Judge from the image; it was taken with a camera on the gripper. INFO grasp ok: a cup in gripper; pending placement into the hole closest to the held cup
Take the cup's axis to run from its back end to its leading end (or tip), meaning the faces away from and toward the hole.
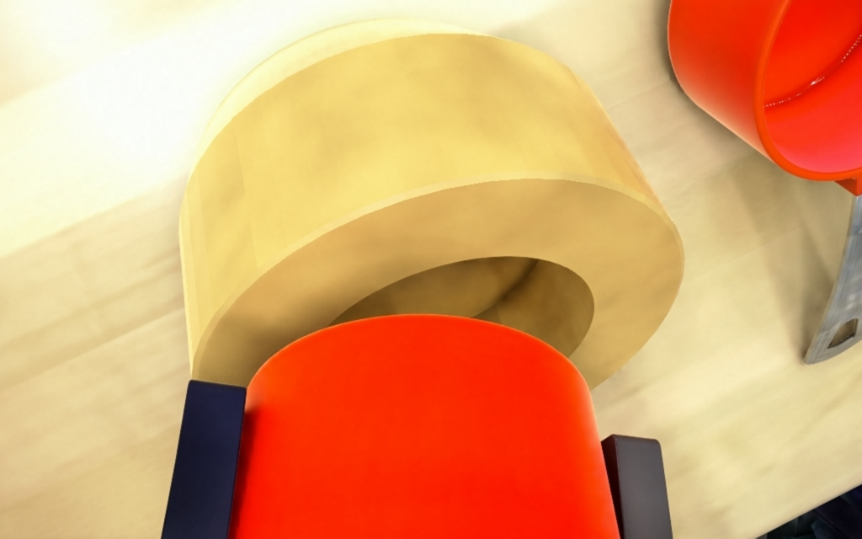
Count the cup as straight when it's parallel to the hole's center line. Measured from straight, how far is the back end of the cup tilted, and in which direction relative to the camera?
3°, toward the camera
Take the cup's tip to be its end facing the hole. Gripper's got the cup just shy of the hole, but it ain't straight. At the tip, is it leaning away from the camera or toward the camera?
Away
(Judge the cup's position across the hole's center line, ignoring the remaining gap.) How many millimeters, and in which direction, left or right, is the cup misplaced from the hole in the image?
7.2 mm, left
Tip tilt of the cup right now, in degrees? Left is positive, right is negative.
-14°
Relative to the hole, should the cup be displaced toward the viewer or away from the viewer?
Away from the viewer
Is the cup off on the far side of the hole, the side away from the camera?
No
